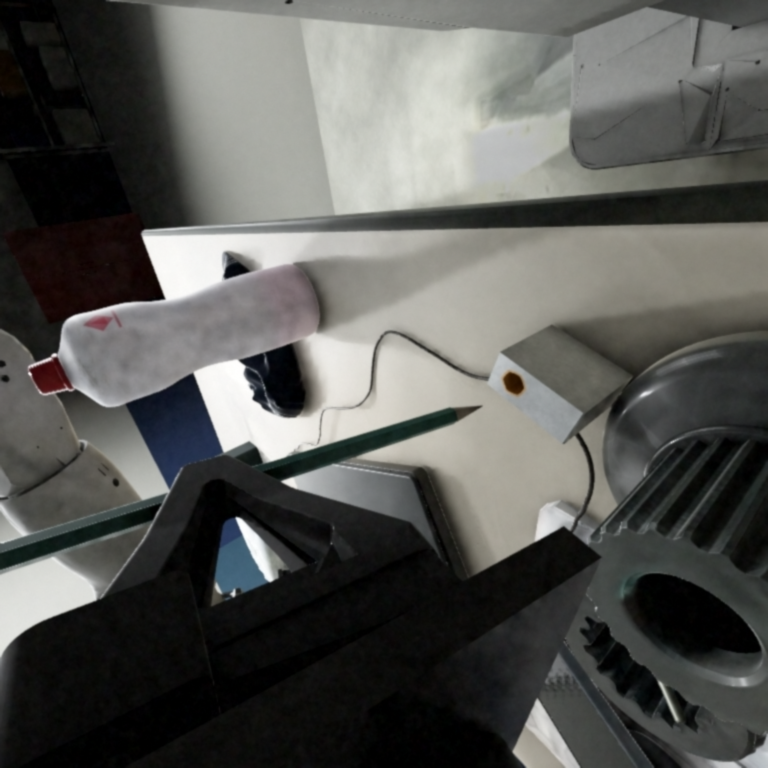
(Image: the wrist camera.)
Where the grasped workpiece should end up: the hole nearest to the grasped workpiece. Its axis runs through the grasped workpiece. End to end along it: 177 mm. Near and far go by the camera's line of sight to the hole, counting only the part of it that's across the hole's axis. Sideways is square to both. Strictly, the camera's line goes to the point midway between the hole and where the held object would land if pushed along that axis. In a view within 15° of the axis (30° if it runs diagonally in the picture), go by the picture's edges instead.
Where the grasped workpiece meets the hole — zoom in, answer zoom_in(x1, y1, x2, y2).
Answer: zoom_in(430, 330, 610, 510)
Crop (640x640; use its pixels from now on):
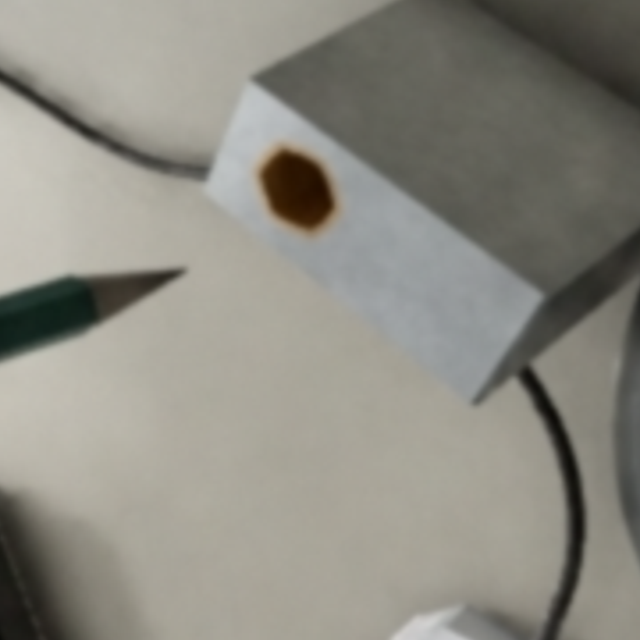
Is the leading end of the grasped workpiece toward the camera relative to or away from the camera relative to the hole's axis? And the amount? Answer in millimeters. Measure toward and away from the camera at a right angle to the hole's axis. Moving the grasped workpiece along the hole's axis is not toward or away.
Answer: toward, 8.3 mm
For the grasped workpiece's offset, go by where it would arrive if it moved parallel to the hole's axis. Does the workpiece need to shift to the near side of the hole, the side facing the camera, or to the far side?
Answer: far
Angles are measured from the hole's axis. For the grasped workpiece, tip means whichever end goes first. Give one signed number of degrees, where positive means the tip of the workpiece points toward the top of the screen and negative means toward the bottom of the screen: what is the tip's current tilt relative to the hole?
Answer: -10
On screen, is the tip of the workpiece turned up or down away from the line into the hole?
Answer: down
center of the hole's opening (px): (296, 189)
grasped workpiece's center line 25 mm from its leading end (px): (34, 318)
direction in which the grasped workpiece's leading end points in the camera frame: [0.84, -0.20, 0.50]
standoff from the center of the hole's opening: 32.2 mm
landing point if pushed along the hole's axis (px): (341, 175)
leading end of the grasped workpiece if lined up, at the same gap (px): (145, 281)
